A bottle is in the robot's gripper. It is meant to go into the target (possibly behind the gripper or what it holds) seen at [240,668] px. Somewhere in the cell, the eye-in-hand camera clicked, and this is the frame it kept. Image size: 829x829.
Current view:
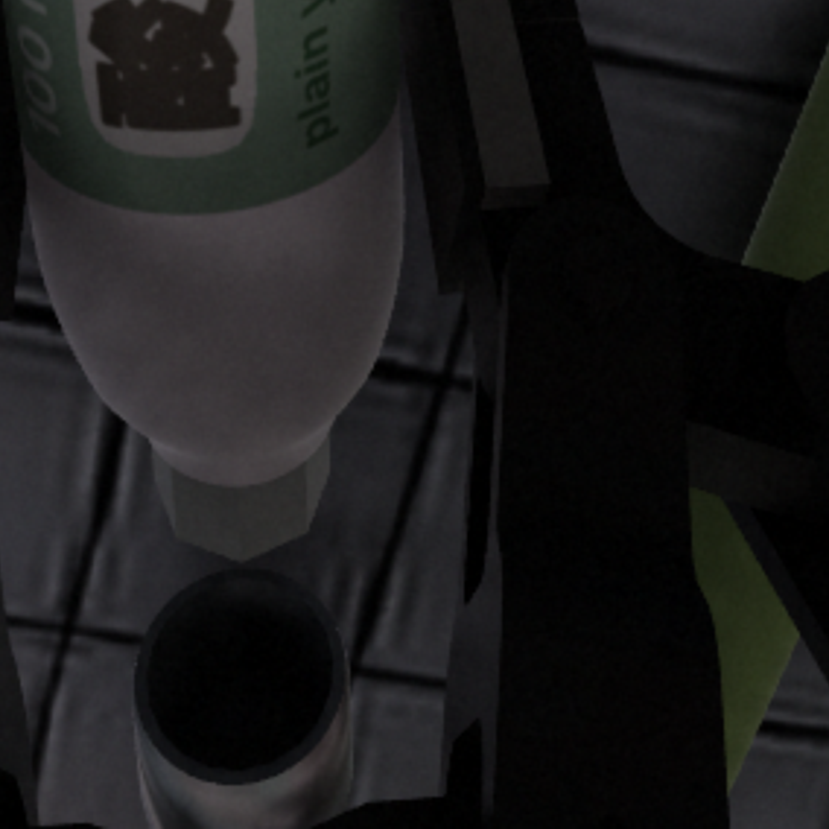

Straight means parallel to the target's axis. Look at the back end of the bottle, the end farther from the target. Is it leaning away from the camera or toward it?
Toward it
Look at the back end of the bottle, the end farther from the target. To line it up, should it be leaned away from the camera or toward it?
Away
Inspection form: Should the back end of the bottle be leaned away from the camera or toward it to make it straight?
The back end should be leaned 5° away from the camera.
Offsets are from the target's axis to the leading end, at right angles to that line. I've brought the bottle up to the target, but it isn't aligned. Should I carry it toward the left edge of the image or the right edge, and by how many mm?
The left edge, 2.2 mm
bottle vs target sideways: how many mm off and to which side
2.2 mm, right
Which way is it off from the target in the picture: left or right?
Right
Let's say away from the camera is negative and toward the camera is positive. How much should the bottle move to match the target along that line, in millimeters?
+4.3 mm
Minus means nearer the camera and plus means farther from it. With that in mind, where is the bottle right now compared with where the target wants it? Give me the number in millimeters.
+4.3 mm
